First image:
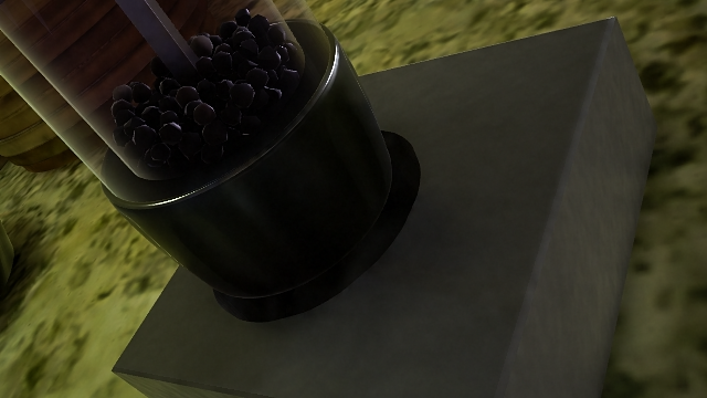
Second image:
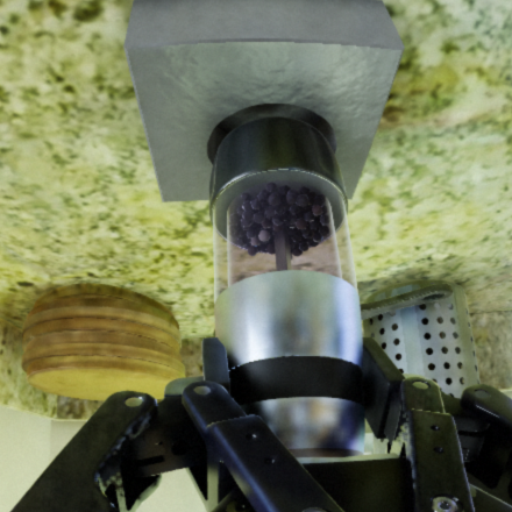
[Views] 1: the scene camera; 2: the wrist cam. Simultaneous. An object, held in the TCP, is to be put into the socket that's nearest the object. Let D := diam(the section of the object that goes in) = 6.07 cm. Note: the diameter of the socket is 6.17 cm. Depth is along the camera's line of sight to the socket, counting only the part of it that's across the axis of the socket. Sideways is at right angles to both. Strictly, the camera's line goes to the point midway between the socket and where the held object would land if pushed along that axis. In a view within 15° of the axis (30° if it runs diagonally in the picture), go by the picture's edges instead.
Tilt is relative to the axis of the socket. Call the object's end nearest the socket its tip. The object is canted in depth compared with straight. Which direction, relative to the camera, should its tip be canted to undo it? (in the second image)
Toward the camera
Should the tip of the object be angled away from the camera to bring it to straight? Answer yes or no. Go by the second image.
no
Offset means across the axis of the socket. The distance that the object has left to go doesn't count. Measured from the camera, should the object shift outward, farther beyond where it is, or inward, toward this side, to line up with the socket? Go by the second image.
Inward
